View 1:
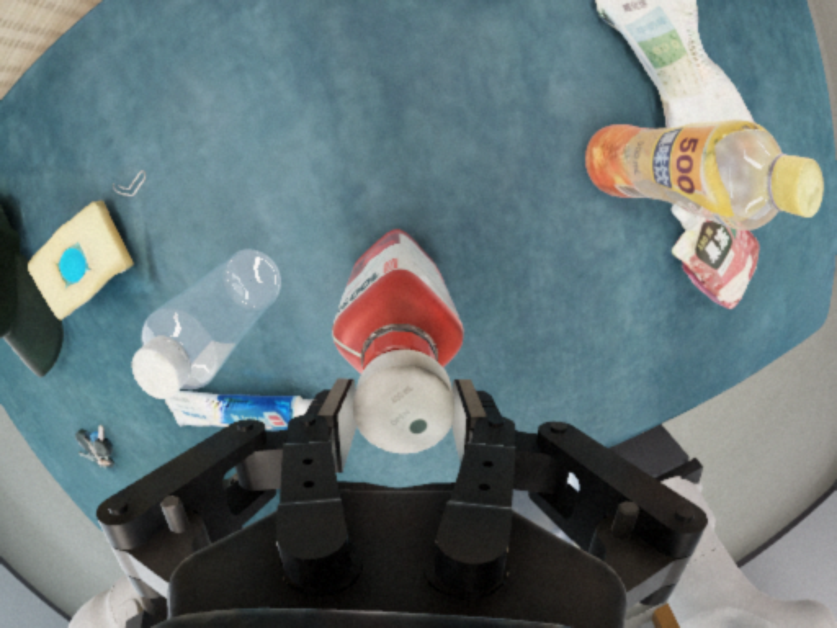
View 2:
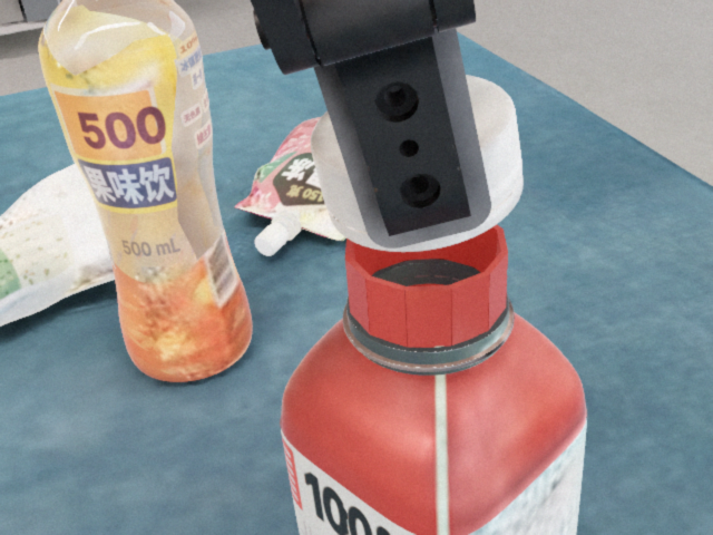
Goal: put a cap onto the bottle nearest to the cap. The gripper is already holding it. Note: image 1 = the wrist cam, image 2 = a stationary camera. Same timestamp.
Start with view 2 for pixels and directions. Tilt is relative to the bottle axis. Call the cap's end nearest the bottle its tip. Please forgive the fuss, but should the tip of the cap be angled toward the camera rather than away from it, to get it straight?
Yes
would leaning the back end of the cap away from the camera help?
yes
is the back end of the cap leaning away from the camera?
no
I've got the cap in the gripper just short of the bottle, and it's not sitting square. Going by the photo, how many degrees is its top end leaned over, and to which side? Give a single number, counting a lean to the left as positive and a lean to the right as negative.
7°
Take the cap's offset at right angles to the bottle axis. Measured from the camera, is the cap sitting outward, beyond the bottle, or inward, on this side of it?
Outward
